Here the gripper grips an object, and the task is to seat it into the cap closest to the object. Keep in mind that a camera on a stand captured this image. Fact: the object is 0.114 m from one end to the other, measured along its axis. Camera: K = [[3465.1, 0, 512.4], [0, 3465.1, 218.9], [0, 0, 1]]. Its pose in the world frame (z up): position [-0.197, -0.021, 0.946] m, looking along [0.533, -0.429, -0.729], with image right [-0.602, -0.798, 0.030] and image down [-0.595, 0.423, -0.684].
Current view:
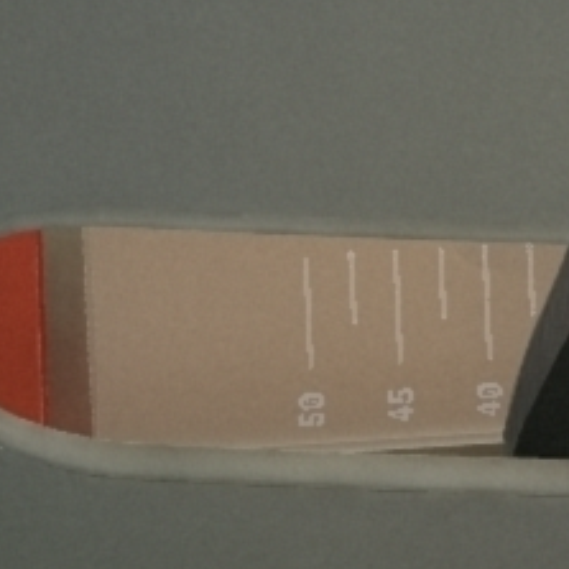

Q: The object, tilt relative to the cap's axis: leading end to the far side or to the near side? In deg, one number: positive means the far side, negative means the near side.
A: +1
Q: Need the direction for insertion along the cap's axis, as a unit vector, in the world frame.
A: [0.52, 0.86, 0.03]
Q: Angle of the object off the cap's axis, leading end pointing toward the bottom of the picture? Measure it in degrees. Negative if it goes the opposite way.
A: +1
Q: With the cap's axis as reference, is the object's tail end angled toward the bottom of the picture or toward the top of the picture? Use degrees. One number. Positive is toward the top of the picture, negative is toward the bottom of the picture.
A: +1
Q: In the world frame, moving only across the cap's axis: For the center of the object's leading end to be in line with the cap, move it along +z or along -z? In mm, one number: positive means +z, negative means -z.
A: -2
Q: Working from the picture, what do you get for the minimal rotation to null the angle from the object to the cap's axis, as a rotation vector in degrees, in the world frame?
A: [1, -1, 0]
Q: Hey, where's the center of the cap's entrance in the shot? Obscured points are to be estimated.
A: (41, 300)
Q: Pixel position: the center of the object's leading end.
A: (90, 309)
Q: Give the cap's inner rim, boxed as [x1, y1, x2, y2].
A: [34, 135, 47, 469]
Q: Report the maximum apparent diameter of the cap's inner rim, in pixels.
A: 334
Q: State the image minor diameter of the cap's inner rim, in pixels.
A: 6
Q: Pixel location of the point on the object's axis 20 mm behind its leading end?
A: (301, 299)
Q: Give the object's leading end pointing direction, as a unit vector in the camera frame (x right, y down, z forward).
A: [-0.99, 0.05, -0.10]
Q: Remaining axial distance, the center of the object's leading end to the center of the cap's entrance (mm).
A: 5 mm
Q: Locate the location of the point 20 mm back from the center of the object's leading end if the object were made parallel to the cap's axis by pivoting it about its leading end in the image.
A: (301, 301)
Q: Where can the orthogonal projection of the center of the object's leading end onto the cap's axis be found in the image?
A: (90, 298)
